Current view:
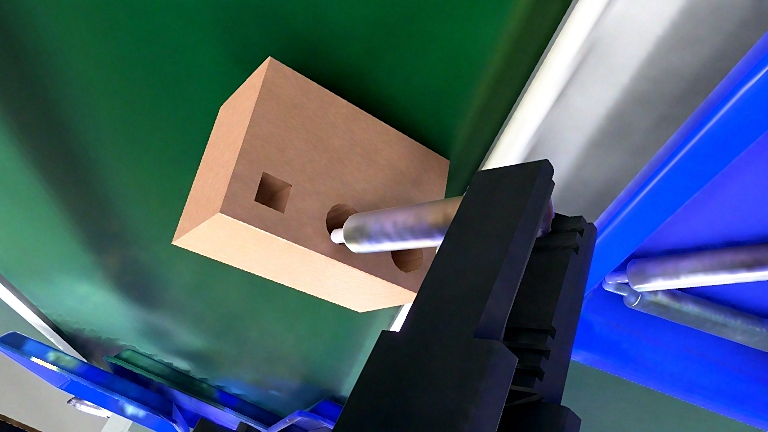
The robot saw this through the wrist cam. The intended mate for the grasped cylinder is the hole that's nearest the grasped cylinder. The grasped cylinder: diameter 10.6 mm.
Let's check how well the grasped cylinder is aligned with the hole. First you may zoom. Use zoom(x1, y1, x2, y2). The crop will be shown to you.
zoom(240, 170, 440, 370)
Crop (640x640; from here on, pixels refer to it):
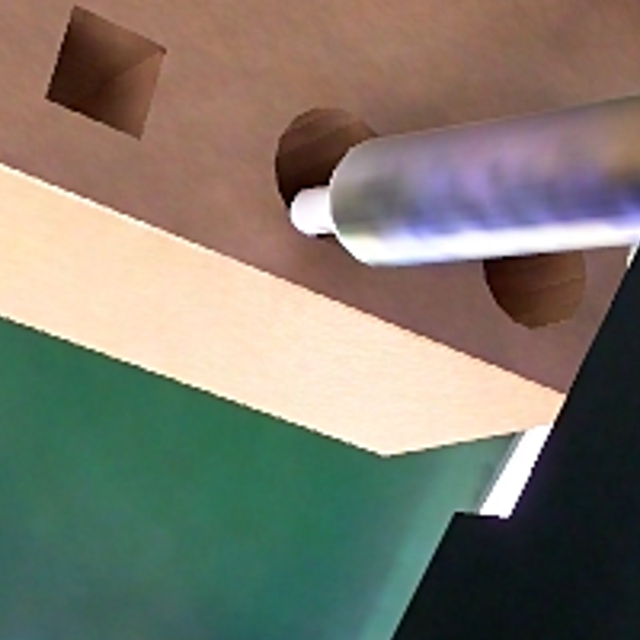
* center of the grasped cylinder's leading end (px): (301, 213)
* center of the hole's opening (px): (336, 175)
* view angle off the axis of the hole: 35.5°
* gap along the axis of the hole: 2 mm
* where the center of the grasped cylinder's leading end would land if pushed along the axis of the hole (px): (288, 218)
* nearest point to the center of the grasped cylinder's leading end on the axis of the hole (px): (349, 170)

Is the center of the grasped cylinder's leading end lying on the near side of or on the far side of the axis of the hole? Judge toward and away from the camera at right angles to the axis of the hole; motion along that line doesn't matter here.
near side

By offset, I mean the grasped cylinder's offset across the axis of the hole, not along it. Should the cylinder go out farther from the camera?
Yes

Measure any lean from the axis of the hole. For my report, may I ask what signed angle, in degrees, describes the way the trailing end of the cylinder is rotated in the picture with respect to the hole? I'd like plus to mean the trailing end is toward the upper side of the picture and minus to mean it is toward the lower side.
-9.1°

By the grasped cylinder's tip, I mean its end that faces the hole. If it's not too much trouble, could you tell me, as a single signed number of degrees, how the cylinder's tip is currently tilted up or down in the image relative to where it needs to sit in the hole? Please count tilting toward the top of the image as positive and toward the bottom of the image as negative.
+9.1°

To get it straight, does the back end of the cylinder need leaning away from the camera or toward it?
Toward the camera

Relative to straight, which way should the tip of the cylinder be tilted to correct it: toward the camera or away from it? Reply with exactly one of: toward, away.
away

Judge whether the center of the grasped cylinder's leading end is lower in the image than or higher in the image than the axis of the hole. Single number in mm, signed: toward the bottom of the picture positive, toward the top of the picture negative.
2

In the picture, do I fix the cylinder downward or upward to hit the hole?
Fix it upward in the picture.
